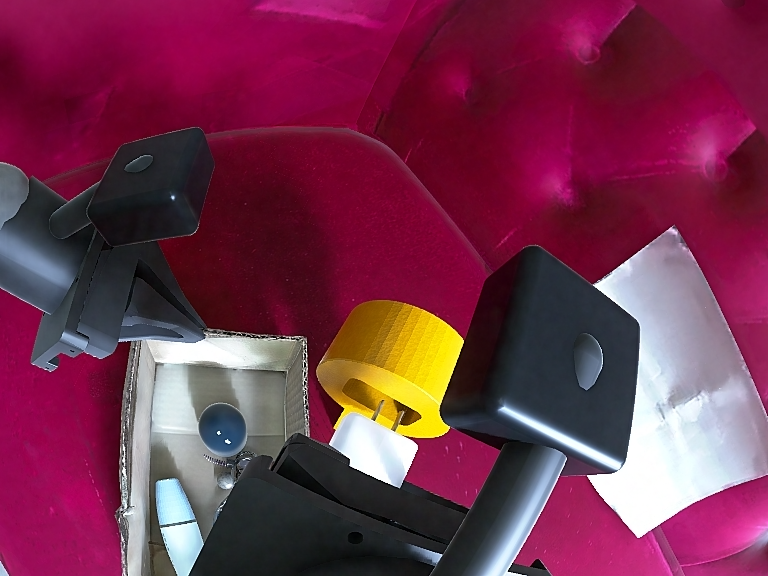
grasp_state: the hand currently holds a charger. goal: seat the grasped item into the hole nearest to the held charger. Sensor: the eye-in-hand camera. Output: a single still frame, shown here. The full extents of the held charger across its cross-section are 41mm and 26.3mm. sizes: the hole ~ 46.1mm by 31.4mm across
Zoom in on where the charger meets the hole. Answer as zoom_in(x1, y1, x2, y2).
zoom_in(280, 300, 480, 500)
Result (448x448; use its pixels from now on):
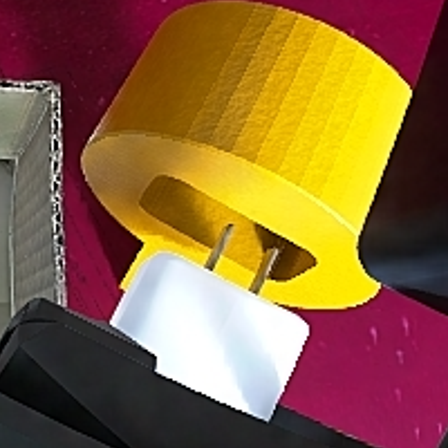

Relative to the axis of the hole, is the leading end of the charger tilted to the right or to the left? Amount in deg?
0°

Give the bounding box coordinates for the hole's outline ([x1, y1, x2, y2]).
[132, 168, 326, 285]

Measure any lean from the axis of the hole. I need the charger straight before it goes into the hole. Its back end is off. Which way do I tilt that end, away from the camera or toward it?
Toward the camera.

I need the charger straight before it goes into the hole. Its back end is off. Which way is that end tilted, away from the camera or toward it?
Away from the camera.

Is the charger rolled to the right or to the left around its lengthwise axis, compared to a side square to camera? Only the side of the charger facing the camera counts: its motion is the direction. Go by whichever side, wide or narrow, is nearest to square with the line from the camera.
right

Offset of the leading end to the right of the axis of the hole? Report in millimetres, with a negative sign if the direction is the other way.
6.5

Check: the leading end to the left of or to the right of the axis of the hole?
right

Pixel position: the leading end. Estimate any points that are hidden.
[251, 237]

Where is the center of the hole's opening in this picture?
[224, 232]

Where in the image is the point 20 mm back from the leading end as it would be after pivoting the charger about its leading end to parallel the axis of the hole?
[218, 307]

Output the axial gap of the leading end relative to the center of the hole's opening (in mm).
1.5 mm

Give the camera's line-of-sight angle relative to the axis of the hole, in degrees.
68°

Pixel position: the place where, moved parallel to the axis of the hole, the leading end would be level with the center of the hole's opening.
[253, 232]

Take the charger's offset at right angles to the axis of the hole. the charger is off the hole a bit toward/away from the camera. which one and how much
toward, 8.1 mm

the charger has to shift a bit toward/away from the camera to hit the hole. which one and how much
away, 8.1 mm

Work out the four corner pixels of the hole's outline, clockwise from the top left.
[161, 168], [326, 260], [278, 285], [132, 205]

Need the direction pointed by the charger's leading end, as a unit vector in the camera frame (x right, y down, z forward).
[0.41, -0.74, 0.54]

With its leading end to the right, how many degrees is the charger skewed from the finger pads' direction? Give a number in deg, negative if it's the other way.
1

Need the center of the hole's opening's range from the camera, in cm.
21.5 cm

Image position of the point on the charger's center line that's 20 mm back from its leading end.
[217, 309]

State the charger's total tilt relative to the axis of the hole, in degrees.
5°
